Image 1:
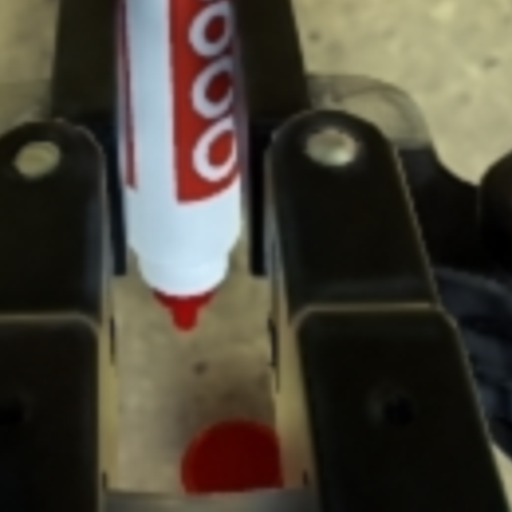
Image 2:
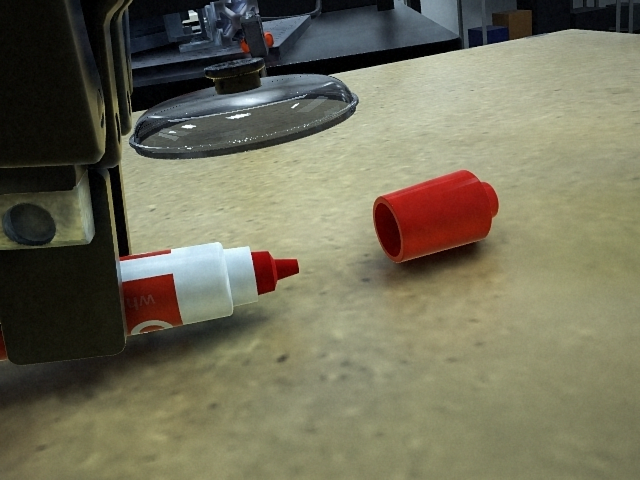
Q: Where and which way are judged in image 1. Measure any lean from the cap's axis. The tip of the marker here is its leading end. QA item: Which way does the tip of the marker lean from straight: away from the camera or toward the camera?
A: The tip leans 5° away from the camera.

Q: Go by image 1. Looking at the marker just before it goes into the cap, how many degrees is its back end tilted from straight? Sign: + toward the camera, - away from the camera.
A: +5°

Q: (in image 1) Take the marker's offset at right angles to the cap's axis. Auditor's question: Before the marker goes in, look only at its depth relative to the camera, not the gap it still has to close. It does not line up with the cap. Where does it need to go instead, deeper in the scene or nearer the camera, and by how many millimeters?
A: Nearer the camera, 1 mm

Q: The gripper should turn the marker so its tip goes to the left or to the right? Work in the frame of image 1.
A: So the tip goes to the right.

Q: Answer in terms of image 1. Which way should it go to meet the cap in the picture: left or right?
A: Right

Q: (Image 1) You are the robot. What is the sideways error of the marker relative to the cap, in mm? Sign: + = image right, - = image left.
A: -3 mm
